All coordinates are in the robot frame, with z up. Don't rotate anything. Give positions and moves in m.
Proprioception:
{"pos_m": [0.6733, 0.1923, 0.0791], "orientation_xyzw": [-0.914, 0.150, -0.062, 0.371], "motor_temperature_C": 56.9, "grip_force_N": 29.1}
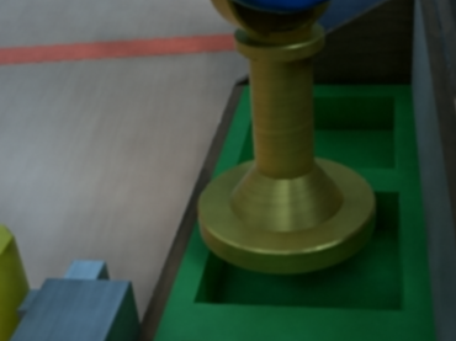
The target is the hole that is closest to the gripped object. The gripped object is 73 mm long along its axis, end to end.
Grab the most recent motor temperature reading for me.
56.9 C
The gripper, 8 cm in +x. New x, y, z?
[0.7533, 0.1923, 0.0791]
